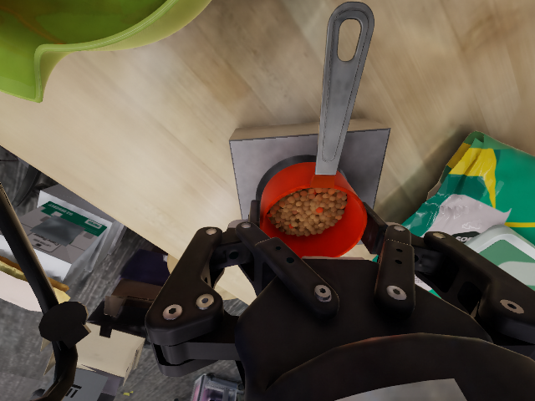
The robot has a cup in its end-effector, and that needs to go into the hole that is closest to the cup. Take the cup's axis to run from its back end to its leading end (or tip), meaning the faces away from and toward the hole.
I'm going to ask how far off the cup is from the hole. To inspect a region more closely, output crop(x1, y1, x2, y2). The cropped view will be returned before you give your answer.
crop(220, 100, 380, 260)
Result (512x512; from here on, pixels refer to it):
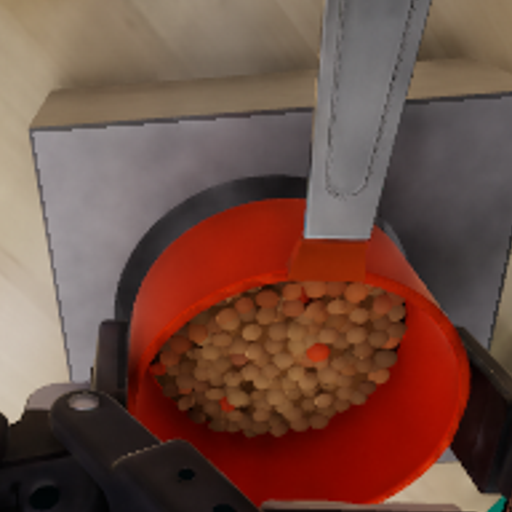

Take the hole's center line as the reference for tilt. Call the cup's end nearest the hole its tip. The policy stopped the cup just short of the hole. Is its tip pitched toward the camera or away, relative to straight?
Its tip is pitched toward the camera.
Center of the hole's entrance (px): [262, 319]
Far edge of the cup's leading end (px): [298, 425]
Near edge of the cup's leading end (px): [237, 203]
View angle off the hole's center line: 32°
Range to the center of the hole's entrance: 18.1 cm
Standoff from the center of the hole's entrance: 6.2 mm
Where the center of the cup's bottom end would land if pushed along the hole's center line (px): [268, 315]
